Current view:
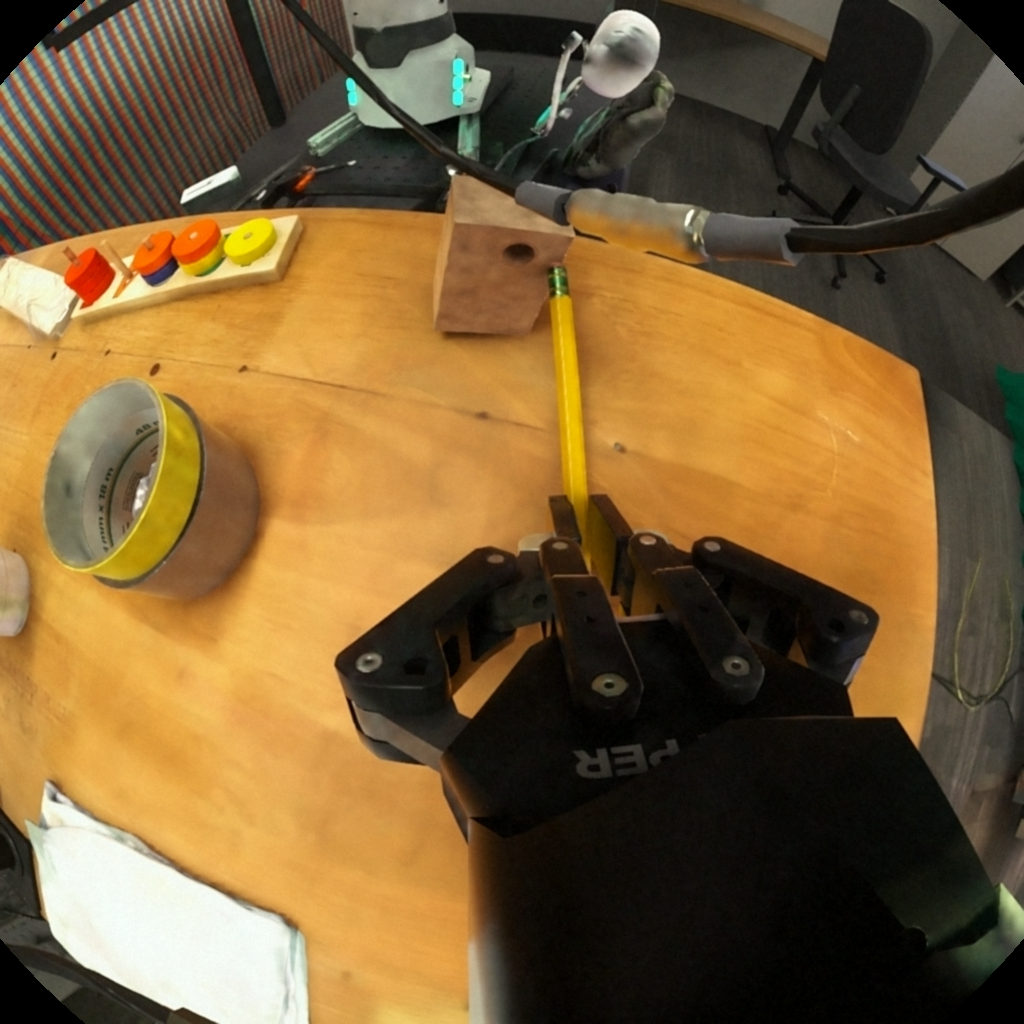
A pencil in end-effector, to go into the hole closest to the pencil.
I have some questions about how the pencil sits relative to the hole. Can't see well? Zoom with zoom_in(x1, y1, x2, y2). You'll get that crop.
zoom_in(470, 190, 630, 350)
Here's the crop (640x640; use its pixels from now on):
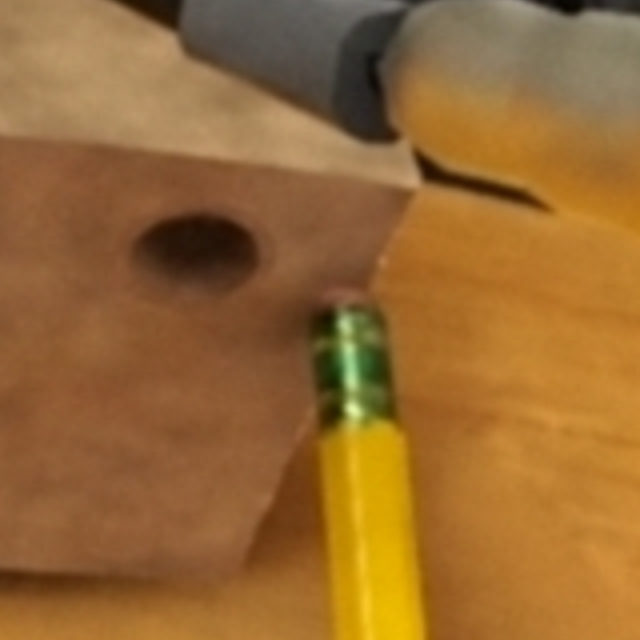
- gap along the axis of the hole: 0.7 mm
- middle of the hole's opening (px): [194, 258]
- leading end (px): [344, 292]
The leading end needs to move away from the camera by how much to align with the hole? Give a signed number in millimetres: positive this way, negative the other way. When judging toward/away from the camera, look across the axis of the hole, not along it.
-8.4
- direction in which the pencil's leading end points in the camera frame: [-0.05, -1.00, 0.03]
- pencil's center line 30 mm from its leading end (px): [369, 535]
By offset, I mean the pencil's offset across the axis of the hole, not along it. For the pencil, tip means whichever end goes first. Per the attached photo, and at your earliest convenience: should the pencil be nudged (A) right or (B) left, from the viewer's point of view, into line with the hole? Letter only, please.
B
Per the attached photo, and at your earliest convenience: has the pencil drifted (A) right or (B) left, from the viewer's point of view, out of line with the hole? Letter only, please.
A
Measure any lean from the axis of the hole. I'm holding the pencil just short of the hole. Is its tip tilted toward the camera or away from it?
Toward the camera.
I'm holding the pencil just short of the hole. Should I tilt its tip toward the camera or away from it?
Away from the camera.
